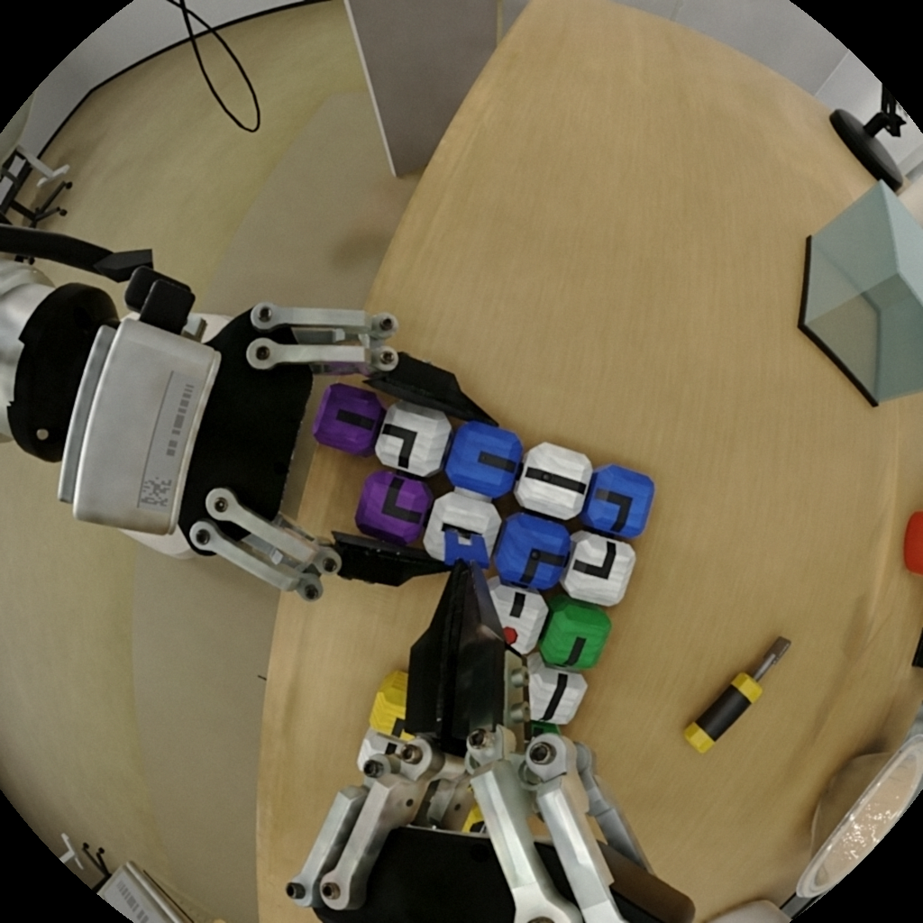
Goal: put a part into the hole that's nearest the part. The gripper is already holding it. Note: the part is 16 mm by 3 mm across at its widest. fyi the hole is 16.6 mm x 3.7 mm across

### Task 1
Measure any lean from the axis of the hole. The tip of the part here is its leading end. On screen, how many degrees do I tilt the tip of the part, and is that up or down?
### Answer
21.9°, down
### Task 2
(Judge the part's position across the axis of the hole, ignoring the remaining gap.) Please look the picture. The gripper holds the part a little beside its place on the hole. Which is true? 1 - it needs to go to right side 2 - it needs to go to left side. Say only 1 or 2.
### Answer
2
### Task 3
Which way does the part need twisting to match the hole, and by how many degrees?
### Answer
Clockwise, 6.2°
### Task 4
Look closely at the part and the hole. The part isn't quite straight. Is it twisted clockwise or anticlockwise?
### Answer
anticlockwise
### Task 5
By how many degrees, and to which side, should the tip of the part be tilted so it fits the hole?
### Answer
5.3° to the right
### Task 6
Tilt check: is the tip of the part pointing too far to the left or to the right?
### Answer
left
